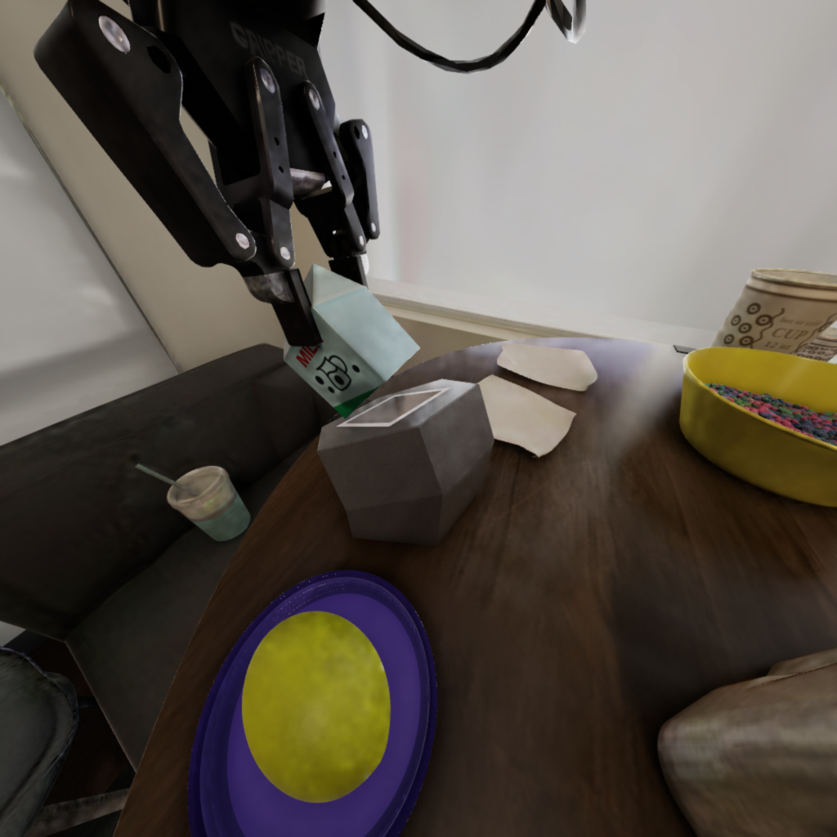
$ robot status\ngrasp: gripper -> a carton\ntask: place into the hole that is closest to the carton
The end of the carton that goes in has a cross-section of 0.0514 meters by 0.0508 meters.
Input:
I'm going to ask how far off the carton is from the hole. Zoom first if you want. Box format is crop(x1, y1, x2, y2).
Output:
crop(270, 250, 490, 470)
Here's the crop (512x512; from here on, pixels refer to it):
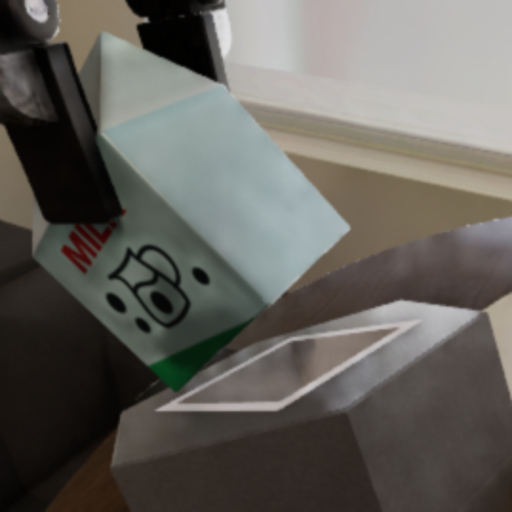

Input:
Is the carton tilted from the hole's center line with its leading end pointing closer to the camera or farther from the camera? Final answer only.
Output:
Closer

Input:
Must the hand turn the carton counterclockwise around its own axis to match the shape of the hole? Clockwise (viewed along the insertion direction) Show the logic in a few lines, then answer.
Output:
Across its leading end, its midline runs from (222, 351) to (317, 263)
Matched to the hole, that would run from (231, 342) to (308, 272)
So it's rolled about 12° counterclockwise
Answer: No

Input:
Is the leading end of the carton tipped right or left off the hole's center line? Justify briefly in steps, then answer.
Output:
Leading end at (265, 311)
50 mm back along its center line: (138, 179)
If it were straight, that would be at (199, 137)
The difference has a component of 73.6 px left
At about 3.68 px/mm, that's 73.6 / 3.68 = 20.0 mm
Its back end leans asin(20.0 / 50) = 24° that way, so its leading end points right
Answer: Right
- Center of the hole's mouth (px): (286, 365)
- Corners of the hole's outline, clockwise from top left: (173, 404), (290, 341), (402, 326), (281, 401)
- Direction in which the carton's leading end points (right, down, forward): [0.68, 0.70, 0.20]
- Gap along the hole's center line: 17.4 mm
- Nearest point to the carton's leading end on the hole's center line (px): (265, 311)
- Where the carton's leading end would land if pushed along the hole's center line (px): (286, 365)
